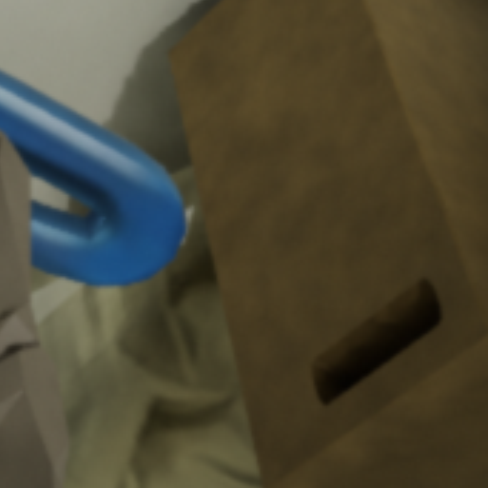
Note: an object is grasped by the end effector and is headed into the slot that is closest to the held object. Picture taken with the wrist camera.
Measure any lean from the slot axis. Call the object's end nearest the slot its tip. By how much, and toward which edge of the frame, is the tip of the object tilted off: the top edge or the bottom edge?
4° toward the bottom edge

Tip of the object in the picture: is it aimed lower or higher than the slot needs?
lower

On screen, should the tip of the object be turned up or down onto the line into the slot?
up

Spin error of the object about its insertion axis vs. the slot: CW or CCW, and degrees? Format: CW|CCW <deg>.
CCW 11

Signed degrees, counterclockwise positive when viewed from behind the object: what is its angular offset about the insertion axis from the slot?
+11

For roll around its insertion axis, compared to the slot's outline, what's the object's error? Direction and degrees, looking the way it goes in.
Counterclockwise 11°

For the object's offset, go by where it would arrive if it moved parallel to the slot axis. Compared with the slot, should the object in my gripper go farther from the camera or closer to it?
It should go closer to the camera.

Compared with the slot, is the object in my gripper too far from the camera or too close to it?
It's too far from the camera.

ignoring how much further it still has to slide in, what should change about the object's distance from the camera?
make it closer
